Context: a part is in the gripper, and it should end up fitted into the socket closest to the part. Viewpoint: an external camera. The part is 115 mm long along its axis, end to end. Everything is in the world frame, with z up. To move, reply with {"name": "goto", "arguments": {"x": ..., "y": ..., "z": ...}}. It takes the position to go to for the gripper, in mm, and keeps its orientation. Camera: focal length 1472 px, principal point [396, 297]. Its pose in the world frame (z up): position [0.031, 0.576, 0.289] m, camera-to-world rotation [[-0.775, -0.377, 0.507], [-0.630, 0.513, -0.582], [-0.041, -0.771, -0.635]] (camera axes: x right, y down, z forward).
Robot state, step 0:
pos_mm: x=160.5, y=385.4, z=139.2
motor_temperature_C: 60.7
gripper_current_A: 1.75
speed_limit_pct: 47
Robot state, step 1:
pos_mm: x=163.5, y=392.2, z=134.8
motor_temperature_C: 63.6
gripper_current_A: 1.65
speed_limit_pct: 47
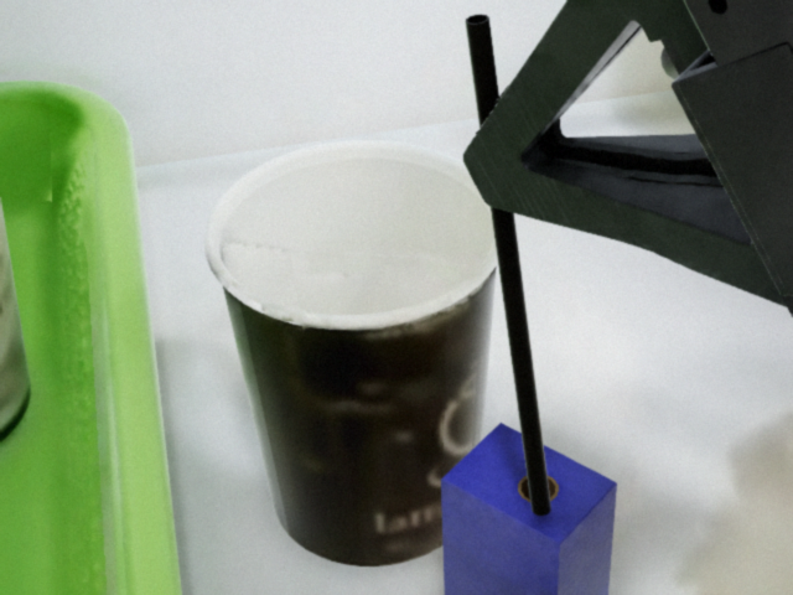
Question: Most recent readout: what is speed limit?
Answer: 47%
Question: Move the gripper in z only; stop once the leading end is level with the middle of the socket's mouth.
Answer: {"name": "goto", "arguments": {"x": 163.5, "y": 392.2, "z": 132.4}}
